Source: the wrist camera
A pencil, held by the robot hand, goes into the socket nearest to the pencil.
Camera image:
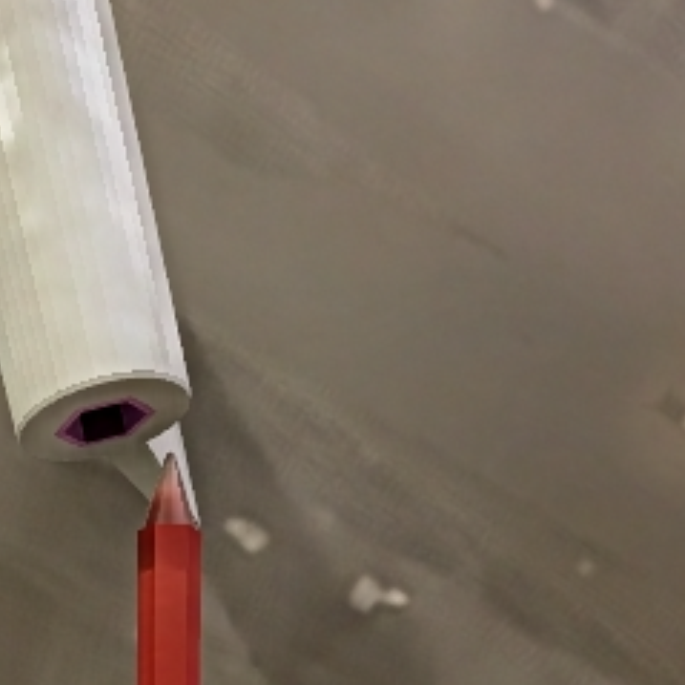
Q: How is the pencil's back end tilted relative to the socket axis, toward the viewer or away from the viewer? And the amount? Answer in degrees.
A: toward, 2°

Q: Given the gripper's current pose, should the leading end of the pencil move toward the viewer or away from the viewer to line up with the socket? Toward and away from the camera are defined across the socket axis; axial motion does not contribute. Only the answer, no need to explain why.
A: toward
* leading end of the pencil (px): [170, 450]
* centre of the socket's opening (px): [105, 423]
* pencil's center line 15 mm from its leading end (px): [169, 571]
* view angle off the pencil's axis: 70°
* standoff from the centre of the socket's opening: 2.6 mm
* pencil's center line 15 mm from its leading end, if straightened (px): [195, 568]
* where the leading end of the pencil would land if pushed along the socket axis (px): [166, 429]
